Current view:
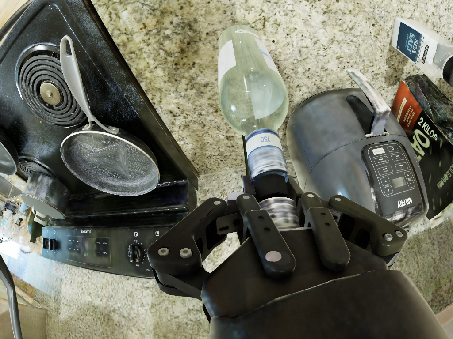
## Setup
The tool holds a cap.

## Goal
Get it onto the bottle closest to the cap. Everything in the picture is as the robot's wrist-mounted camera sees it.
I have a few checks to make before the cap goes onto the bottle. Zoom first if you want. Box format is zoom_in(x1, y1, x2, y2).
zoom_in(210, 170, 310, 270)
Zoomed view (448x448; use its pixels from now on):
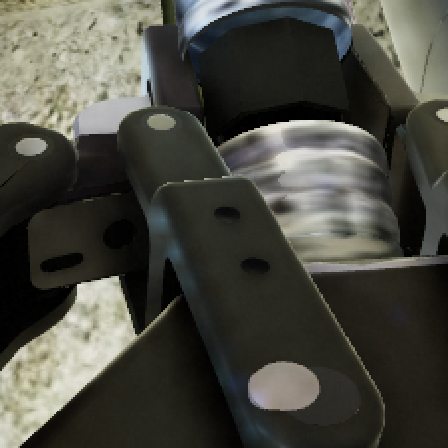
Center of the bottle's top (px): [282, 136]
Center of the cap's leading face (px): [291, 169]
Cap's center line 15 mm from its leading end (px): [301, 258]
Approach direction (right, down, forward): [-0.03, -0.82, 0.57]
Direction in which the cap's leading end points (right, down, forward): [0.02, -0.77, 0.64]
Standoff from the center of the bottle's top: 6.6 mm
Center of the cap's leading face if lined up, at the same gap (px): [288, 174]
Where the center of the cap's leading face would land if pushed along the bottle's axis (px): [285, 131]

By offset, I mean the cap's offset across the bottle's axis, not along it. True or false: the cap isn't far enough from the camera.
True

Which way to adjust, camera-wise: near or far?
Far.

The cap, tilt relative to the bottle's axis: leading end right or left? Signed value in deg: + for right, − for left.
+1

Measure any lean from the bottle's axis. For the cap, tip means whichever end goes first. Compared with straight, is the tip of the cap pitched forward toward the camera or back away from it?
The tip is pitched back away from the camera.
